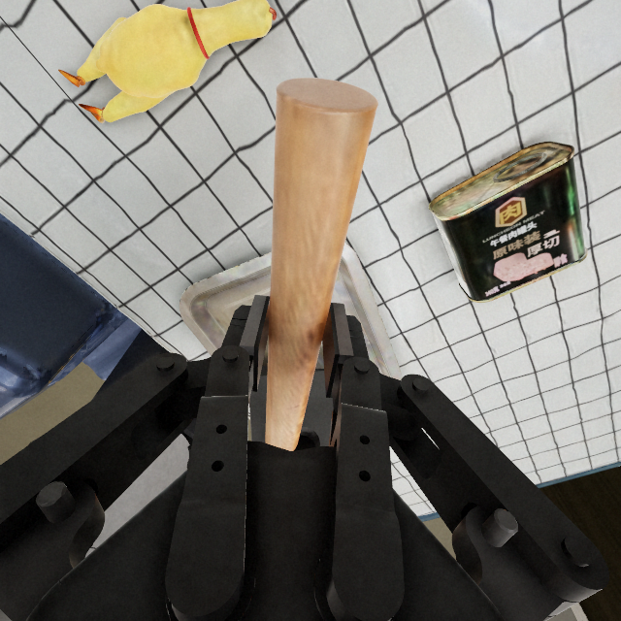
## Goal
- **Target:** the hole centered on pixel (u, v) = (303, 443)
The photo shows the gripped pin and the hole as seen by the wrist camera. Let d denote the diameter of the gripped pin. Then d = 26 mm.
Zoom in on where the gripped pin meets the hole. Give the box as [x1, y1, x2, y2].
[190, 380, 320, 510]
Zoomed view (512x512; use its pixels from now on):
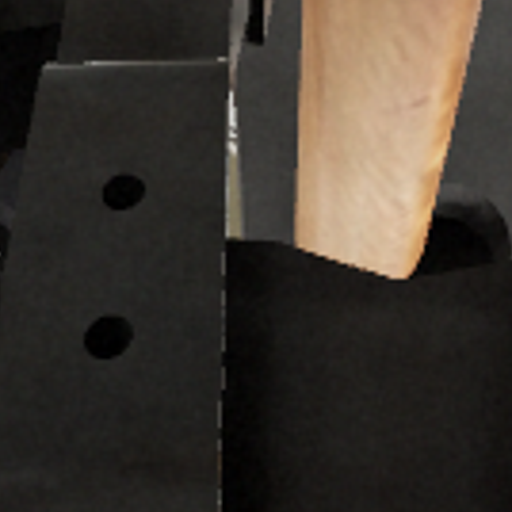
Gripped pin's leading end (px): [360, 230]
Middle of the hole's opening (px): [448, 246]
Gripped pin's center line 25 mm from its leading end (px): [367, 182]
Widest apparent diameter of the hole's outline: 133 px
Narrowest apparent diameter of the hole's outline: 126 px
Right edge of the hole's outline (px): [510, 264]
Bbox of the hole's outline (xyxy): [383, 183, 511, 314]
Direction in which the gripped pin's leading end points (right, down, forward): [-0.11, 0.66, 0.75]
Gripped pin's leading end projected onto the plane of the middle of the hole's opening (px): [356, 254]
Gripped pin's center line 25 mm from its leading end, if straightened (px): [370, 182]
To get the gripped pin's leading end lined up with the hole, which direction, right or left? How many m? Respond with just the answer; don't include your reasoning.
0.018 m right
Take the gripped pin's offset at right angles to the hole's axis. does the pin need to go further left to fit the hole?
no
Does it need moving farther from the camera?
Yes.
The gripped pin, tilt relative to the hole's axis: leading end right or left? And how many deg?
1° right
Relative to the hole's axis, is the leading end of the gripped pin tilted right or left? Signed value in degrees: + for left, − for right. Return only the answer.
-1
